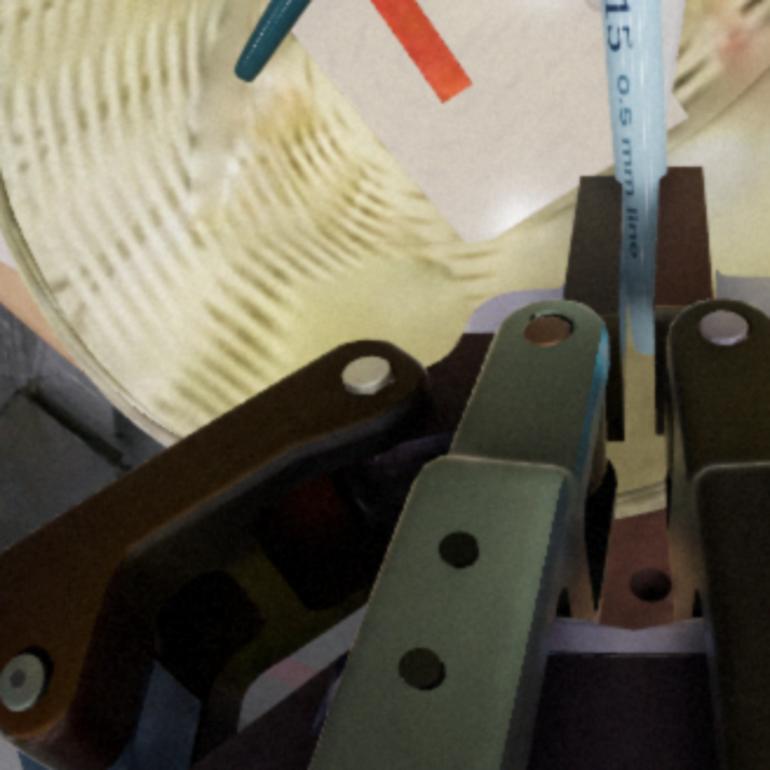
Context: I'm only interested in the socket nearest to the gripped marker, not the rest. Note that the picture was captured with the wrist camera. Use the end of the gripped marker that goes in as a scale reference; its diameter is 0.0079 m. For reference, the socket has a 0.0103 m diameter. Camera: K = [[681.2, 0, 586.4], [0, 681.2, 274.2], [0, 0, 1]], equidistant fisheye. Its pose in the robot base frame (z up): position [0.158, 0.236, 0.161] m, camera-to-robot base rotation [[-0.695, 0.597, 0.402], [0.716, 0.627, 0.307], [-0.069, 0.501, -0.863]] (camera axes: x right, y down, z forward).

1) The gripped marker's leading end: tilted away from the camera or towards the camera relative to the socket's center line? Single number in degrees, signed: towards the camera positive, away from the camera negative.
4
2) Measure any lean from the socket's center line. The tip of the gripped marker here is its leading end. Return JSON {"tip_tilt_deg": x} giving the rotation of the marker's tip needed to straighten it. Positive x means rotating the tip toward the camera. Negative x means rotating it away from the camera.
{"tip_tilt_deg": -4}
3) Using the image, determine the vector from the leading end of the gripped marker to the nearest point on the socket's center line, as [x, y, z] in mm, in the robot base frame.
[-3.4, 3.5, 0.8]
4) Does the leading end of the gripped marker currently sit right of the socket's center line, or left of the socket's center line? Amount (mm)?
4.9 mm left
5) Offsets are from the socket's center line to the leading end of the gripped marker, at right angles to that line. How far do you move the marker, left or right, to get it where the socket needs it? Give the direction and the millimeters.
4.9 mm right
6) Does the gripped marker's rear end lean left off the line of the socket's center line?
Yes
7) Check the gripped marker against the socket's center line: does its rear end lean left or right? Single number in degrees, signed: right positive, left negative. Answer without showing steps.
-5
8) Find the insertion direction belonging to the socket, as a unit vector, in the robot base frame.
[0.72, 0.69, 0.00]
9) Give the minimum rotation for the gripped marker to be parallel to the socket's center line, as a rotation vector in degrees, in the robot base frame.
[-3, 3, -5]
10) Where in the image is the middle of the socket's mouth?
(650, 585)
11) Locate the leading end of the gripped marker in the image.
(649, 349)
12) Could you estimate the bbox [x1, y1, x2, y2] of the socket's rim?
[629, 568, 671, 602]
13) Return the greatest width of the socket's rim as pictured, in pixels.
42
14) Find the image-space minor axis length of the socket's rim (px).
34
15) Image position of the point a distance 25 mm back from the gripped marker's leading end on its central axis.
(643, 216)
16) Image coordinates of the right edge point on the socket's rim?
(671, 586)
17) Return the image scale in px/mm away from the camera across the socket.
3.3
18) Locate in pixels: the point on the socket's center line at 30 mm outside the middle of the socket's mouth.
(660, 508)
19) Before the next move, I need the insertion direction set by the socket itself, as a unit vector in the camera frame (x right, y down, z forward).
[0.00, 0.86, 0.50]
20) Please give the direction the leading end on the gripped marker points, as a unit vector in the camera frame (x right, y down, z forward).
[0.07, 0.90, 0.44]
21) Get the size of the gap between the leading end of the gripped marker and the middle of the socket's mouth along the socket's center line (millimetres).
72.0
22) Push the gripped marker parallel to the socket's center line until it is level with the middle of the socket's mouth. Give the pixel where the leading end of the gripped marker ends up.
(630, 581)
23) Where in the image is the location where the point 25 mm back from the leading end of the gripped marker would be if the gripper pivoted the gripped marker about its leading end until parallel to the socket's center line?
(656, 220)
